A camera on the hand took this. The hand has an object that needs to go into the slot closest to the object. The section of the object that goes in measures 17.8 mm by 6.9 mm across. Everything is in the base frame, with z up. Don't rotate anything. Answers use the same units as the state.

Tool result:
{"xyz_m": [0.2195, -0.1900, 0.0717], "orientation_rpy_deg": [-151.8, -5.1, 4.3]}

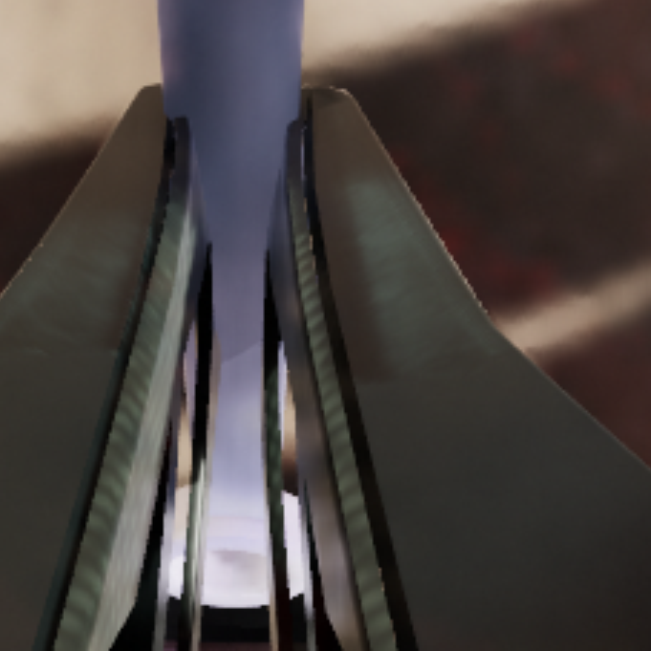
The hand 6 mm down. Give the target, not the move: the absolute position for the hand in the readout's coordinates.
[0.2195, -0.1900, 0.0657]
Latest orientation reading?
[-151.8, -5.1, 4.3]
